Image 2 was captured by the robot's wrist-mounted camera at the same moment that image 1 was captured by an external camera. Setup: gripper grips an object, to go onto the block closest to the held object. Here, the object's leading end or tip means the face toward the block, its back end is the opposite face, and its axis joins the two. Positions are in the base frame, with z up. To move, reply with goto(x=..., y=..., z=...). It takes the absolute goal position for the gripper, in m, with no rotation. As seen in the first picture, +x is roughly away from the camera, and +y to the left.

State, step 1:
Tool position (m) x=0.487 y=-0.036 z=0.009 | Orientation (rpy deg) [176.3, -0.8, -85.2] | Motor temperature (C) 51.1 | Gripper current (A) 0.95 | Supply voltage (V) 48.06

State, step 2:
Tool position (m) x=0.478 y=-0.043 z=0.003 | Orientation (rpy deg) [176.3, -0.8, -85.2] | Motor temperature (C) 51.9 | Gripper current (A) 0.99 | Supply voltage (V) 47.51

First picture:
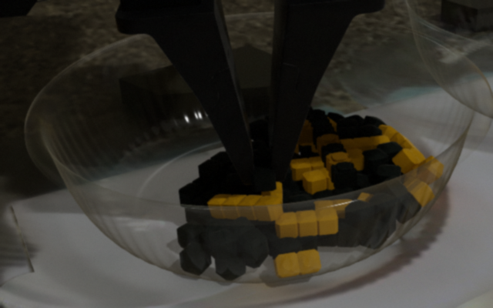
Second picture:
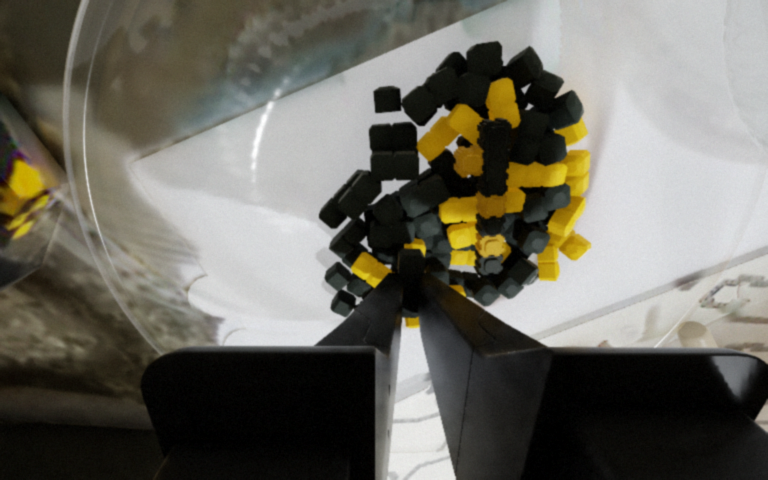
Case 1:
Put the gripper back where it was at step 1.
goto(x=0.487, y=-0.036, z=0.009)
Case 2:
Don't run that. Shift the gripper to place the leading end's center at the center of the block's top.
goto(x=0.481, y=-0.045, z=-0.004)
